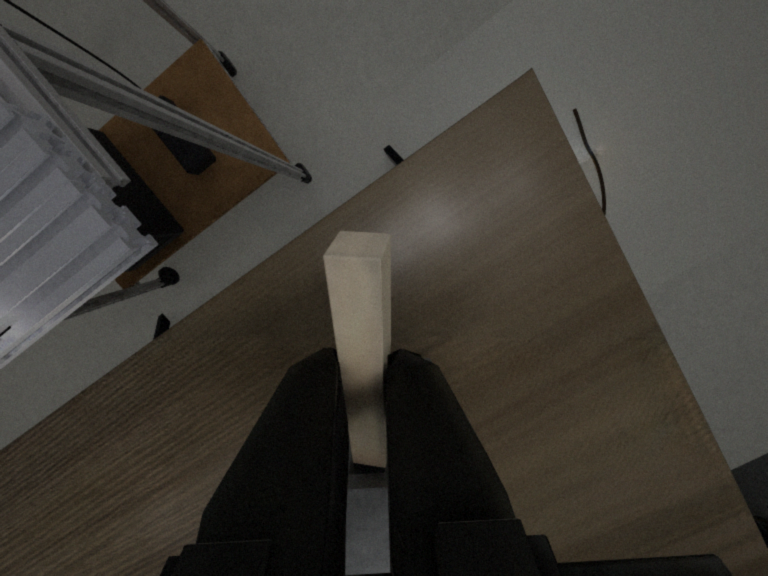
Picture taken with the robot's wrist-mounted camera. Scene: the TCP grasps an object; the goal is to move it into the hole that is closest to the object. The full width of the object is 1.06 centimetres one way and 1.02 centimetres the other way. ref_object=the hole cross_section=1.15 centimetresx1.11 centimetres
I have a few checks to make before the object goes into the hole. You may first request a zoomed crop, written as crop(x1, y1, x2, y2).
crop(250, 310, 460, 520)
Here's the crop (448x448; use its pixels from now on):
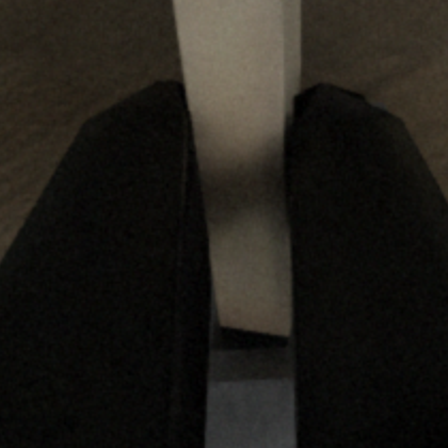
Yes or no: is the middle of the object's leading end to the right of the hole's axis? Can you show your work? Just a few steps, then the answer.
Leading end at (262, 294), hole at (251, 317)
Gap along the axis ≈ 6.2 mm
Pushed straight in, it lands at (264, 330)
Its miss has a component of 11.9 px right
Scale that way ≈ 6.8 px/mm
Offset = 11.9 / 6.8 = 1.8 mm
Answer: Yes
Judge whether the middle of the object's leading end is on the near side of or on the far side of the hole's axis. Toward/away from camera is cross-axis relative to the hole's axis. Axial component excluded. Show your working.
Leading end at (262, 294), hole at (251, 317)
Gap along the axis ≈ 6.2 mm
Pushed straight in, it lands at (264, 330)
Its miss has a component of 14.4 px to the near side
Scale that way ≈ 5.32 px/mm
Offset = 14.4 / 5.32 = 2.7 mm
Answer: Near side
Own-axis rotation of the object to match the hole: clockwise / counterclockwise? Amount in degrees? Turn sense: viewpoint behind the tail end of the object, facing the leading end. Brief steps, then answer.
Across its leading end, its midline runs from (227, 289) to (297, 299)
Matched to the hole, that would run from (226, 295) to (297, 293)
So it's rolled about 11° clockwise
Answer: Counterclockwise, 11 deg
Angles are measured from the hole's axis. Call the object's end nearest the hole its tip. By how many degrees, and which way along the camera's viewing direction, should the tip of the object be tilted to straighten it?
20° toward the camera
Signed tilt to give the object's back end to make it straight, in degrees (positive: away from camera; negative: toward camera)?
+20°
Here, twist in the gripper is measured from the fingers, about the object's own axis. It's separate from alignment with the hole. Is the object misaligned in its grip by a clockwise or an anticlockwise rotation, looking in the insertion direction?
Clockwise
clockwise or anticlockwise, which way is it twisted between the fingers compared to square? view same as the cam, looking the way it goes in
clockwise
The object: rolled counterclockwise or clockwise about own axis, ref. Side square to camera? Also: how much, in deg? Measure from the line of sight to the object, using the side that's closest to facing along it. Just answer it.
Clockwise, 15 deg
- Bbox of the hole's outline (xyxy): [211, 286, 289, 351]
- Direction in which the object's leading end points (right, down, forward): [0.02, 0.83, 0.56]
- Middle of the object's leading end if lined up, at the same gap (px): (249, 282)
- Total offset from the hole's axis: 3.2 mm
